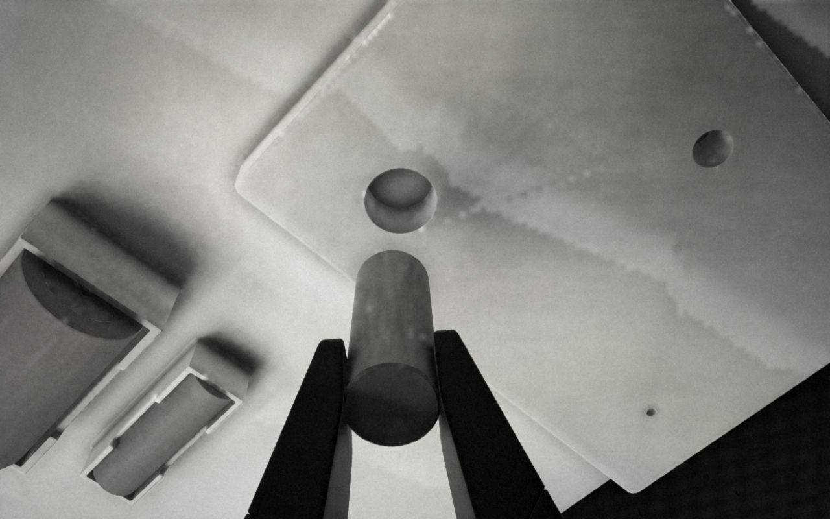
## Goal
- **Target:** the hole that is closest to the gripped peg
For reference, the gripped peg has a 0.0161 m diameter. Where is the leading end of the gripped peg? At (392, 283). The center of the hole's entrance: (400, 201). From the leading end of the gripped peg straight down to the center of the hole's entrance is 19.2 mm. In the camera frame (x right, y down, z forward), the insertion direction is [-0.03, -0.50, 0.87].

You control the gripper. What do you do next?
Tilt the gripped peg's back end 8° farther from the camera, pivoting on its leading end. Move the gripped peg 0.22 cm right and 1.06 cm closer to the camera. Then guide it straight in.
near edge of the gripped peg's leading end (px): (391, 249)
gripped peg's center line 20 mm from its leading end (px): (392, 324)
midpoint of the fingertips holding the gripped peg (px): (381, 349)
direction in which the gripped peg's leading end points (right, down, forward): [-0.02, -0.38, 0.92]
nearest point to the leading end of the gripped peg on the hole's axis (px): (401, 240)
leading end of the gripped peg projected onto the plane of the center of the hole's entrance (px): (392, 241)
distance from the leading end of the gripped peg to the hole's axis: 1.08 cm
